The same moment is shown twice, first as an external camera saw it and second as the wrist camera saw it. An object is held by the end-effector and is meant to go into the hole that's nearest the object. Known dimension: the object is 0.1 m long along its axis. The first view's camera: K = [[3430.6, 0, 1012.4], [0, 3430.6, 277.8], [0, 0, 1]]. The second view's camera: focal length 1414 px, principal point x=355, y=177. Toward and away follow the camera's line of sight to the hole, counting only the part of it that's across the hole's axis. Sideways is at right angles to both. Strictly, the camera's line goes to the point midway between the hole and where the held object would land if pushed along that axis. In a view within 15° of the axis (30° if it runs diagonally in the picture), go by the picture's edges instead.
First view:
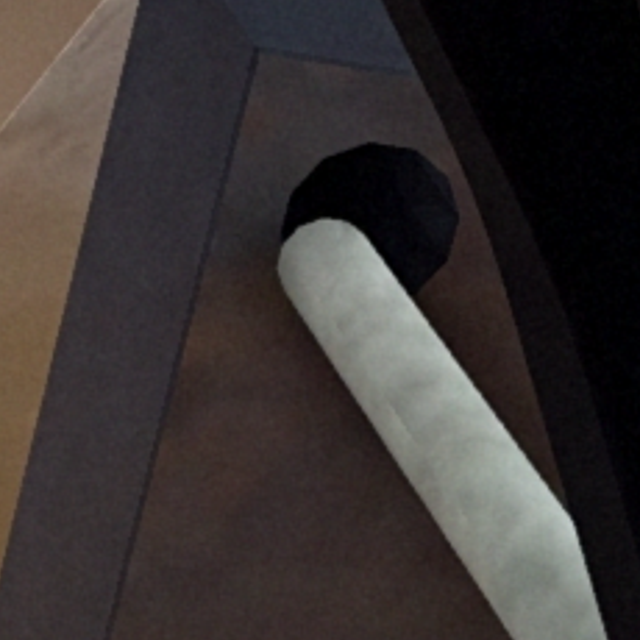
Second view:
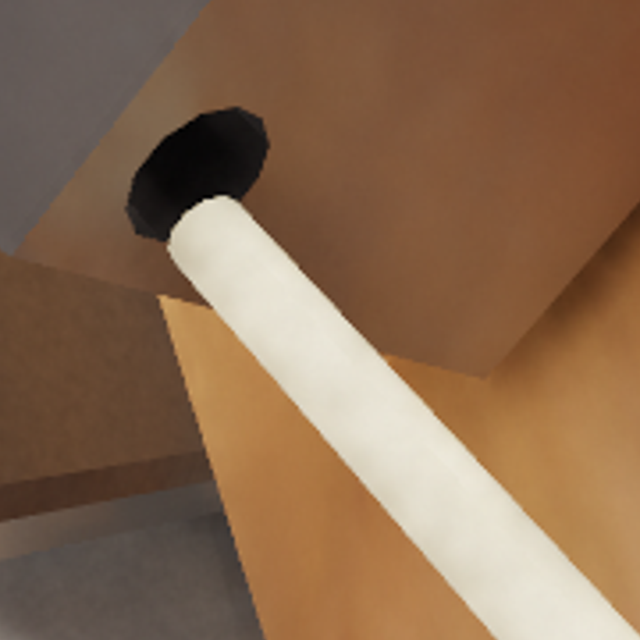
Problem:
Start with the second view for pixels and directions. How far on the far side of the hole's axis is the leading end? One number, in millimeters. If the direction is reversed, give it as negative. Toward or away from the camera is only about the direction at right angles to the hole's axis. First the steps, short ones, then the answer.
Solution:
The second view: leading end at x=204, y=230, hole at x=199, y=176
The first view: leading end at x=324, y=262, hole at x=370, y=227
Let g be the gap along the axis, d the offset away from the second view's camera, and s the offset to the right in the second view
s ≈ -1.8 mm
In the second view it looks 2.5 mm out along the axis: 0.81 g + 0.59 d + 0.01 s = 2.5
In the first view it looks -2.9 mm across the axis (right is positive): -0.89 d + 0.46 s = -2.9
Solving: g = 1.4 mm, d = 2.3 mm
Final answer: 2.3
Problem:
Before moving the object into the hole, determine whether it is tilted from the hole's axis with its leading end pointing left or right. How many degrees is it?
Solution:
Left, 1°
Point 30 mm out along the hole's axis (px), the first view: x=551, y=492
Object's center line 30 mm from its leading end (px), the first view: x=510, y=530
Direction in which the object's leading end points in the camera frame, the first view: [-0.43, -0.39, 0.81]
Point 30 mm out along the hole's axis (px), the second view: x=570, y=590
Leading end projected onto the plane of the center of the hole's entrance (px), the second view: x=191, y=215
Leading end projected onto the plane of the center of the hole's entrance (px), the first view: x=317, y=251
